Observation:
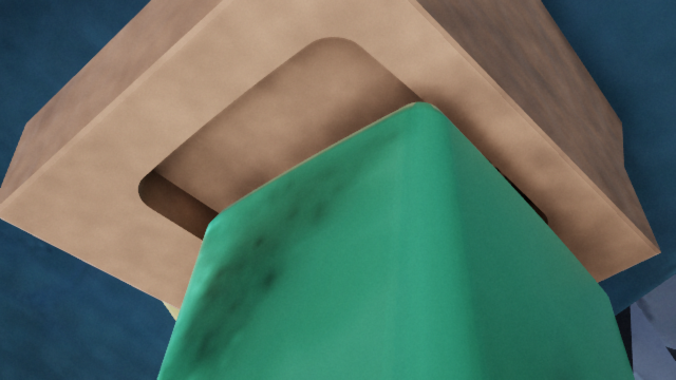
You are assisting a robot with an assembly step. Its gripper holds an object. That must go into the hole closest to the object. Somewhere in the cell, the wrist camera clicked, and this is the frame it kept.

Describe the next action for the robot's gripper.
Tilt the object's rear end 5° right, pivoting on its leading end. Roll it 3° counterclockwise, as seen from its rear end. Move the object 1.29 cm left and 0.74 cm toward the camera. Then push it straight in.
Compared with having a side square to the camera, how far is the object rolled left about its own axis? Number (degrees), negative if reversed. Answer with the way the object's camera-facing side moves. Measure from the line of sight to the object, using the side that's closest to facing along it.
35
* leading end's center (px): (413, 249)
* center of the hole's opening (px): (350, 210)
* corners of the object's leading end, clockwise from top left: (208, 210), (425, 85), (605, 285), (404, 357)
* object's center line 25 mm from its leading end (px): (414, 347)
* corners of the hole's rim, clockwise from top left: (120, 192), (335, 19), (562, 227), (360, 333)
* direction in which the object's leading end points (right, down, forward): [0.06, -0.72, 0.69]
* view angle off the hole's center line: 48°
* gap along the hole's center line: 0.64 cm
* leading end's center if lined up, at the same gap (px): (352, 233)
